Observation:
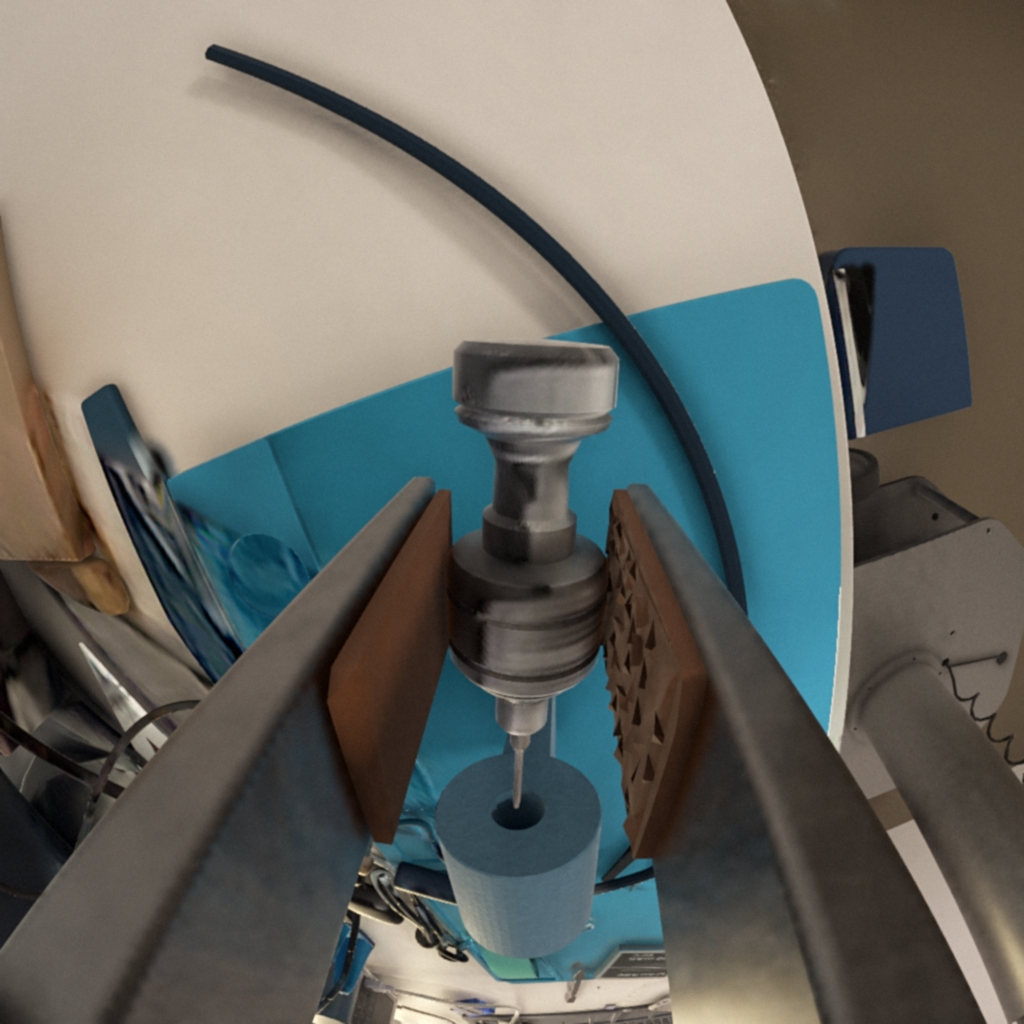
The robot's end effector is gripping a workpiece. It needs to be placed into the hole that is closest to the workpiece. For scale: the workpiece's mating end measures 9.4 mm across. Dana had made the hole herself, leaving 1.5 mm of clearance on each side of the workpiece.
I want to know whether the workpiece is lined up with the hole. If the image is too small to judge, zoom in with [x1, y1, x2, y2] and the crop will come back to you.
[430, 650, 640, 860]
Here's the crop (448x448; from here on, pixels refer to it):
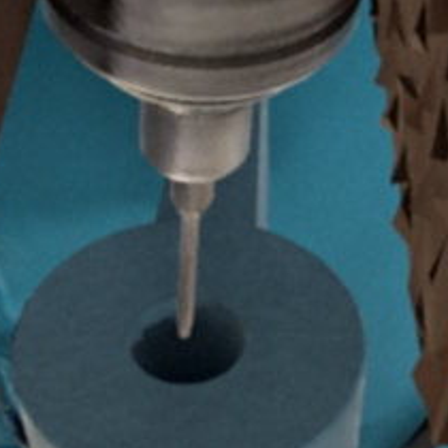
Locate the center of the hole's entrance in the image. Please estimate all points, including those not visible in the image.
(187, 339)
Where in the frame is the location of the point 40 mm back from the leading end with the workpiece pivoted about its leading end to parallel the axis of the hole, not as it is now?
(158, 29)
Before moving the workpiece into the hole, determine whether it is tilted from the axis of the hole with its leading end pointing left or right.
Left
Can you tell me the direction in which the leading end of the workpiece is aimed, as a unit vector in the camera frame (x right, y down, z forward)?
[-0.03, 0.94, 0.35]
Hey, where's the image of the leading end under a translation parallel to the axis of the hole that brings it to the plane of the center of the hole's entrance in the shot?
(186, 364)
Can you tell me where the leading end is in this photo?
(183, 335)
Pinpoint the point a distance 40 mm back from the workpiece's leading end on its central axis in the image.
(200, 29)
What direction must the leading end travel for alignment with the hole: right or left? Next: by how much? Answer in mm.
Right, 0.3 mm
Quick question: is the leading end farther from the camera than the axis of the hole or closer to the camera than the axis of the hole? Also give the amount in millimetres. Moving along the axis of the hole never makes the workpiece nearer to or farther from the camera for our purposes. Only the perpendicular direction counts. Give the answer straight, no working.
Closer, 3.4 mm
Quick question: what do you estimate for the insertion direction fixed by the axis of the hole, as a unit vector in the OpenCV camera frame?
[0.05, 0.93, 0.35]
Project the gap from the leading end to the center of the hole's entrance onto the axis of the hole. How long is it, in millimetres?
5.1 mm
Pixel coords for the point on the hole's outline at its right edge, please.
(246, 334)
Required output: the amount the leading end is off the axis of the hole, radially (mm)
3.4 mm
